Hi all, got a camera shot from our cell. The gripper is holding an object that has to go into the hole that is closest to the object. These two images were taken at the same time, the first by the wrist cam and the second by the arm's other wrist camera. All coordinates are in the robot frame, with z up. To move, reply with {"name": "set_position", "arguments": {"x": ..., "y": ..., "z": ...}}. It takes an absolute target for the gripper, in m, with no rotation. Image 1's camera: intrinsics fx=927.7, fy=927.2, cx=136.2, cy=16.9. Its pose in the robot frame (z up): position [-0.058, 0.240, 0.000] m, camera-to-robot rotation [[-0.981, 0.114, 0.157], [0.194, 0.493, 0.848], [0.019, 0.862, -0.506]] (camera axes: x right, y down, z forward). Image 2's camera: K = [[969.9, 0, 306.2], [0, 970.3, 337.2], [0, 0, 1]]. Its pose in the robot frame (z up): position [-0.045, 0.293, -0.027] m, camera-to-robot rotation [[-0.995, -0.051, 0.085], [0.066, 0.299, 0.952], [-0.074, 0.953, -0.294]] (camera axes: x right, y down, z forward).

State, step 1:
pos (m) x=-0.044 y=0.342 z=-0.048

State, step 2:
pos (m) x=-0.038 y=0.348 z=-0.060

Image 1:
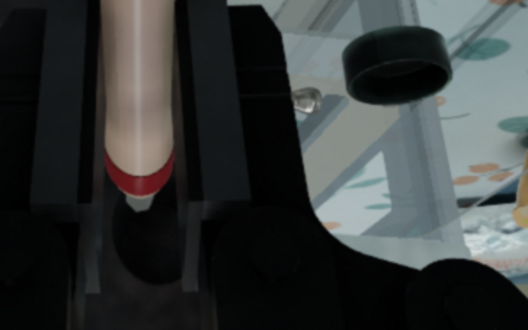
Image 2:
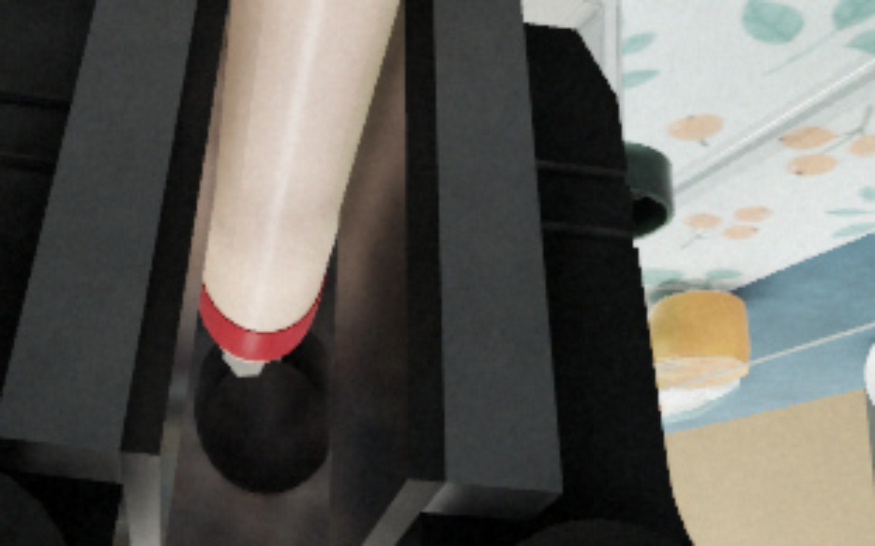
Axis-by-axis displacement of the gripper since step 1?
x=0.006 y=0.006 z=-0.012
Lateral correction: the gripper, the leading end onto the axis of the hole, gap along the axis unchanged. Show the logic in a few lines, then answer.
Now at x=-0.038 y=0.348 z=-0.060
Move by x=-0.003 y=0.000 z=0.005
x: -0.038 - 0.003 = -0.041
y: 0.348 + 0.000 = 0.348
z: -0.060 + 0.005 = -0.055
So: {"name": "set_position", "arguments": {"x": -0.041, "y": 0.348, "z": -0.055}}
